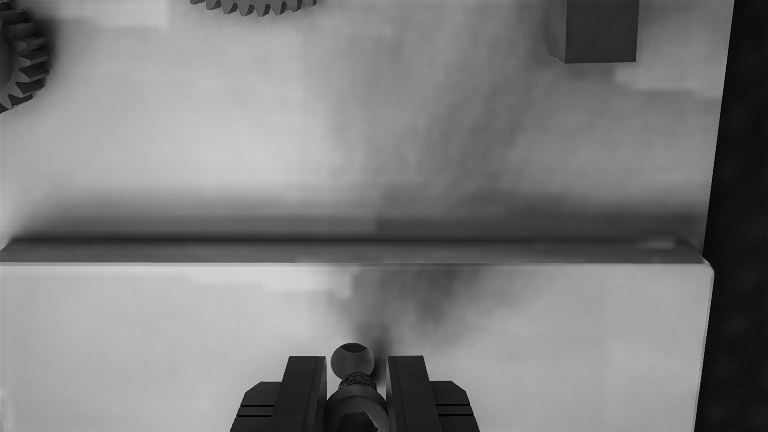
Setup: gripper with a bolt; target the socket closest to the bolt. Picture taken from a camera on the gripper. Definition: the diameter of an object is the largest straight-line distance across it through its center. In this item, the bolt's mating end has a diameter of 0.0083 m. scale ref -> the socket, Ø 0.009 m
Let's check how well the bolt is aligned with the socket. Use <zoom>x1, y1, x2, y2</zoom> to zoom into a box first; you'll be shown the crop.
<zoom>270, 262, 440, 432</zoom>
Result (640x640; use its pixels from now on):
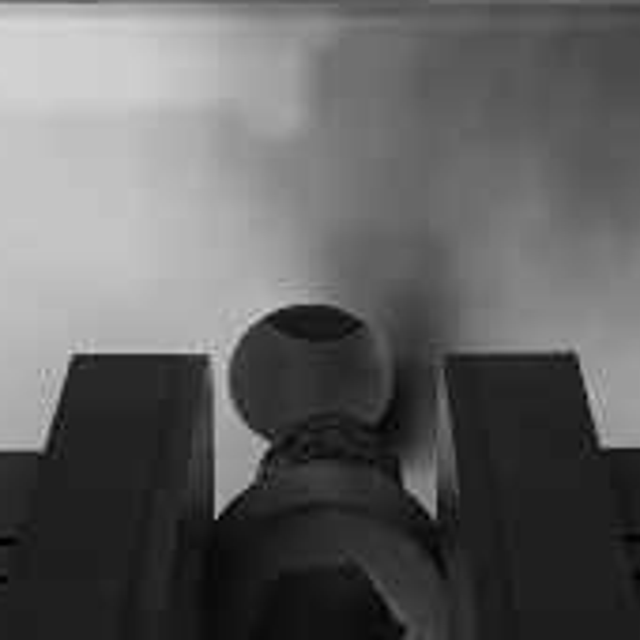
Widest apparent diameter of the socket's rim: 160 px
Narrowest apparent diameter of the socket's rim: 144 px
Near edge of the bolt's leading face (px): (334, 411)
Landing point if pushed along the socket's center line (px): (330, 468)
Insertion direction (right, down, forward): [0.00, -0.30, 0.95]
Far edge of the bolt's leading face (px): (325, 559)

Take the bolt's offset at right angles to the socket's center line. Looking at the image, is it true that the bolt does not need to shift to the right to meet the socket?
Yes

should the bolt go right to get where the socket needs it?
no
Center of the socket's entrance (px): (310, 379)

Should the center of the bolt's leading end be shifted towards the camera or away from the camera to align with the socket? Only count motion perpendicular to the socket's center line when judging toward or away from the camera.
Towards

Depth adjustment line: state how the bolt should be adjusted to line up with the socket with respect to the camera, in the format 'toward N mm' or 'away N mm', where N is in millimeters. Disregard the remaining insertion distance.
toward 5.5 mm

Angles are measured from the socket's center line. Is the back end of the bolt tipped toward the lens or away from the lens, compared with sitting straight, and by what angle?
Toward the lens, 15.0°

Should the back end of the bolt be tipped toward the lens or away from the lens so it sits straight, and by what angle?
Away from the lens, 15.0°
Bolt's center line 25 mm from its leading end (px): (323, 616)
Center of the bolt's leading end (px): (329, 485)
